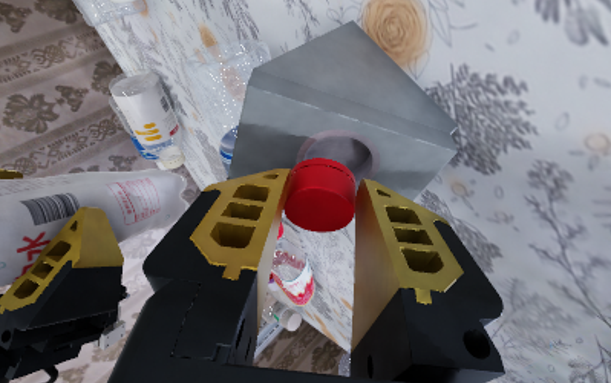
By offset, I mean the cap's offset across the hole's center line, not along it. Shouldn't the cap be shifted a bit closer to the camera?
No
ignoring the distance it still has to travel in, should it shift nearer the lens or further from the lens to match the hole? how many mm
further from the lens, 7.7 mm
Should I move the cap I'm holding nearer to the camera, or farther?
I should move it farther.
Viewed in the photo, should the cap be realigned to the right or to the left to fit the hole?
Right
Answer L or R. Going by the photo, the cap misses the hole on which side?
L
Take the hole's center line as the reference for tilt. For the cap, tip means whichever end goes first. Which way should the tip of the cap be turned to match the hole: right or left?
Left
